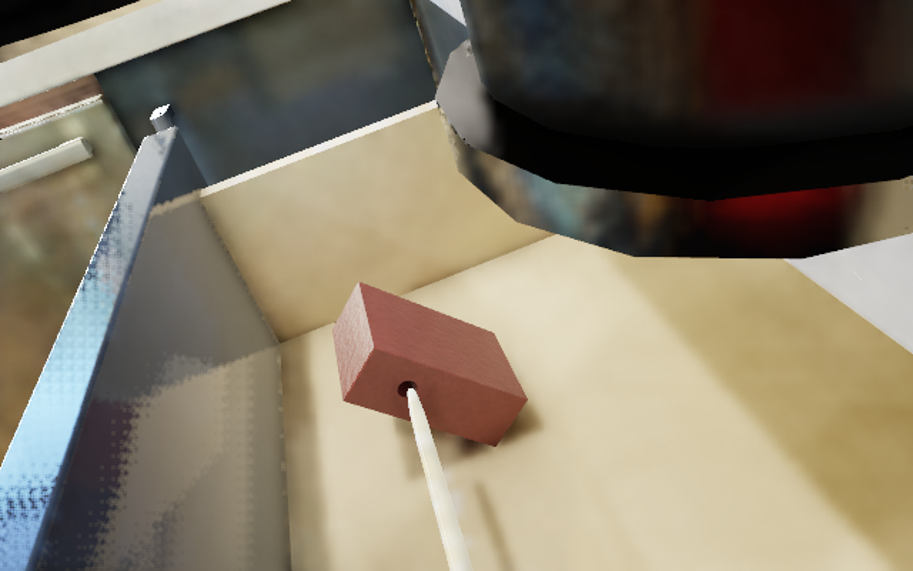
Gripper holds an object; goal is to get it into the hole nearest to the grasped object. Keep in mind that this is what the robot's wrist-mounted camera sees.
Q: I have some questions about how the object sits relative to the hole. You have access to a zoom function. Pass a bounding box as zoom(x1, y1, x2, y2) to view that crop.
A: zoom(330, 280, 480, 430)
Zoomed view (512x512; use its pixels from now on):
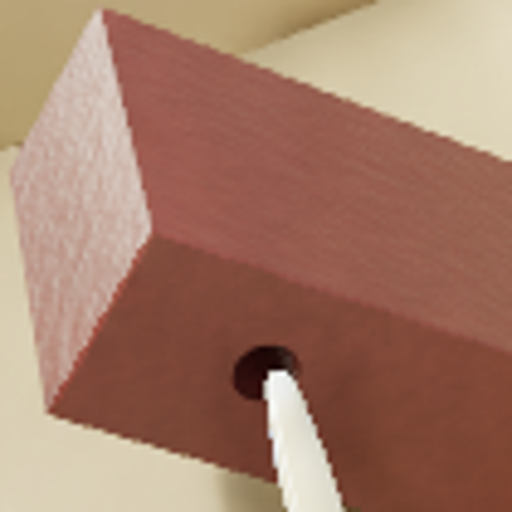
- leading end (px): (277, 376)
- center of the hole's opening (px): (266, 373)
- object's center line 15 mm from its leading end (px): (301, 462)
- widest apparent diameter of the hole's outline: 70 px
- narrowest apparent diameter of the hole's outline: 55 px
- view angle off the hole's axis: 38°
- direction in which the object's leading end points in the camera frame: [-0.22, -0.48, 0.85]
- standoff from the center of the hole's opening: 12.8 mm
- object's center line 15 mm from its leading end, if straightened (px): (302, 462)
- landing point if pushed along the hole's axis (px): (258, 308)
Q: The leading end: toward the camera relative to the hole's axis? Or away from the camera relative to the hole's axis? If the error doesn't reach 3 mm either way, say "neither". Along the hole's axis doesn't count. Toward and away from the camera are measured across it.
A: toward
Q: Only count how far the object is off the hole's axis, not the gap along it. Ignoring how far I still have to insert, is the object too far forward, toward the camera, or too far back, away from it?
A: It's too far forward.
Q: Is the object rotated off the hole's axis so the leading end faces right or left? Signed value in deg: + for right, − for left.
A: 0
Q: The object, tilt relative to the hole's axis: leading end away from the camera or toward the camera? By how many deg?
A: 0°
